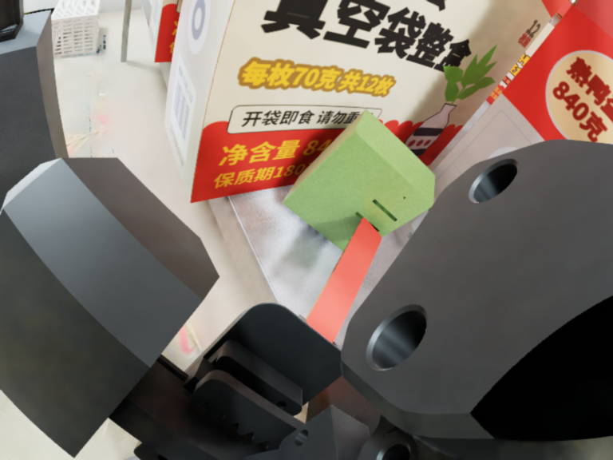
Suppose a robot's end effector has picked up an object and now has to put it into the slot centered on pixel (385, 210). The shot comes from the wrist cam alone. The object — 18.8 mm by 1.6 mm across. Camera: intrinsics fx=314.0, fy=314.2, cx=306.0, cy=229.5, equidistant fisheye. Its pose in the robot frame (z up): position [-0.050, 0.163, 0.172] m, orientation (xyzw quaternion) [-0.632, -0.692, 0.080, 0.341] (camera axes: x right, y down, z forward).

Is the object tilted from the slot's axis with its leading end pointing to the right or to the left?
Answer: Right
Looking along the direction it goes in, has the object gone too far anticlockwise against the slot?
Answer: No
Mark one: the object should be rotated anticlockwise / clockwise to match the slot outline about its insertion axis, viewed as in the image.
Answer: anticlockwise
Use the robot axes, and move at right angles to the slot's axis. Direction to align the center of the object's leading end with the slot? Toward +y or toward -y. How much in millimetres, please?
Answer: 0 mm
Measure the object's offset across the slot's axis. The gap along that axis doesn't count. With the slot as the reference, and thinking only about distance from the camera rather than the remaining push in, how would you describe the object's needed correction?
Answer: Closer to the camera
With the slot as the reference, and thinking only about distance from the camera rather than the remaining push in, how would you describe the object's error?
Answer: Further from the camera than the target
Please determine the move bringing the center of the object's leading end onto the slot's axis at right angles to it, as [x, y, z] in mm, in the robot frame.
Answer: [-0.1, -0.1, 13.6]
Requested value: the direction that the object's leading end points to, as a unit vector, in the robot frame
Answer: [-0.87, 0.50, 0.03]
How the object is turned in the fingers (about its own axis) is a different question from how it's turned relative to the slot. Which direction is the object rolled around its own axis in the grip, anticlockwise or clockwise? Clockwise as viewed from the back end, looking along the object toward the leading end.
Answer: Clockwise
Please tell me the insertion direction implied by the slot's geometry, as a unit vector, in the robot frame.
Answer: [-0.92, 0.40, 0.00]
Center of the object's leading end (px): (372, 227)
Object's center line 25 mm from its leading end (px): (358, 254)
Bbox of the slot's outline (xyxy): [371, 199, 397, 221]
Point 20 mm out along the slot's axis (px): (379, 233)
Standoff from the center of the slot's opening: 4 mm
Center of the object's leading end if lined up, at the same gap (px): (383, 214)
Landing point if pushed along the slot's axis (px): (373, 223)
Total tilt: 6 deg
